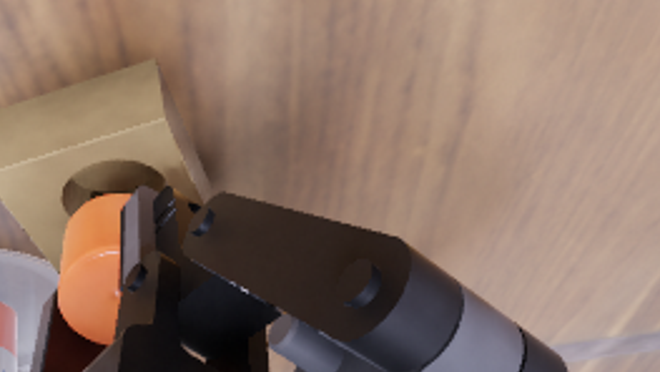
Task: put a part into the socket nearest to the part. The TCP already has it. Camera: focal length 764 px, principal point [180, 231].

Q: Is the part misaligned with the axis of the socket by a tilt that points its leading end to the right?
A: Yes

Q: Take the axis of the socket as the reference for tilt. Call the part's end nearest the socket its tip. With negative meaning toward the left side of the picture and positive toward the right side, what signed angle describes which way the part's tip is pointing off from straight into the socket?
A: +3°

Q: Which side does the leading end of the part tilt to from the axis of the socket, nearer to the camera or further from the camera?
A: Further

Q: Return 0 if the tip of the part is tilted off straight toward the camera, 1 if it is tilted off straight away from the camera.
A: 1

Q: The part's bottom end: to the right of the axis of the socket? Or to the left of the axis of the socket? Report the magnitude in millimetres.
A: 0.1 mm left
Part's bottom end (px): [119, 242]
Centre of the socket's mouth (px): [116, 197]
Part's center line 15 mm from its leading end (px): [119, 275]
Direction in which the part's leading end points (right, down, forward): [-0.06, -0.50, 0.87]
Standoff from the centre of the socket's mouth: 15.1 mm
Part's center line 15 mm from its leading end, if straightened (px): [123, 292]
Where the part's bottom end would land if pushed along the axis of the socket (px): [115, 196]
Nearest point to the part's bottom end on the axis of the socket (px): [120, 243]
